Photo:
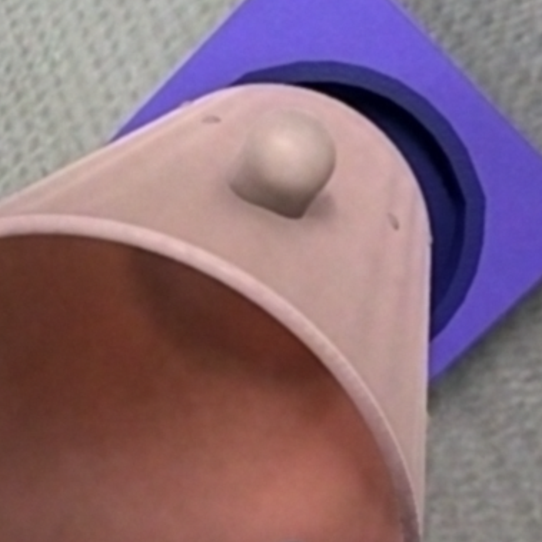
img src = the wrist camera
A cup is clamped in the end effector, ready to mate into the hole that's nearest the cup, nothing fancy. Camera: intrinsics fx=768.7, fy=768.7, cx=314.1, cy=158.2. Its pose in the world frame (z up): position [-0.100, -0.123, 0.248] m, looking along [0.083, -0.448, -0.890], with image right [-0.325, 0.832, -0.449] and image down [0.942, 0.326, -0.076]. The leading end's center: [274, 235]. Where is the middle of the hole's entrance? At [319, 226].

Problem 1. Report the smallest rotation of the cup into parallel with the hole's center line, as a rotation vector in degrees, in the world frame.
[-8, -8, 5]

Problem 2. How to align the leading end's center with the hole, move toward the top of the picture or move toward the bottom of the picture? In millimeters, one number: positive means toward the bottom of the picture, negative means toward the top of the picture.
3.8

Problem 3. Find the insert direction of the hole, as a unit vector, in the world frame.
[-0.06, -0.50, -0.86]

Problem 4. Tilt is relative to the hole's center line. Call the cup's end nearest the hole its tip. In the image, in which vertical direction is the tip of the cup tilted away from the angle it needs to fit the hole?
Up

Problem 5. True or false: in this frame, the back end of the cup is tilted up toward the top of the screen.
False

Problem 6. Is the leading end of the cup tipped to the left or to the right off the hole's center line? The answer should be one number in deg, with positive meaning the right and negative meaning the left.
11

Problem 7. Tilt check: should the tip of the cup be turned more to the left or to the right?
left

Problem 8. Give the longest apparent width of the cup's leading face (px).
307

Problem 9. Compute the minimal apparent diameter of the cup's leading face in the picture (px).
279

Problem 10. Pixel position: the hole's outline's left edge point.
[170, 227]

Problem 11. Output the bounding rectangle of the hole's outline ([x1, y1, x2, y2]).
[171, 81, 466, 367]

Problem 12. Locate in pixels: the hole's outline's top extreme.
[319, 77]

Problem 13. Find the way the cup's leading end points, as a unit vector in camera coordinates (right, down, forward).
[0.18, -0.27, 0.95]

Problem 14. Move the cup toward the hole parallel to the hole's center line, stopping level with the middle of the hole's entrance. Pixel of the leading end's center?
[277, 213]

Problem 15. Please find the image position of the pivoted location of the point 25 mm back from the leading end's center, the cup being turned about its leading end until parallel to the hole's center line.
[269, 265]
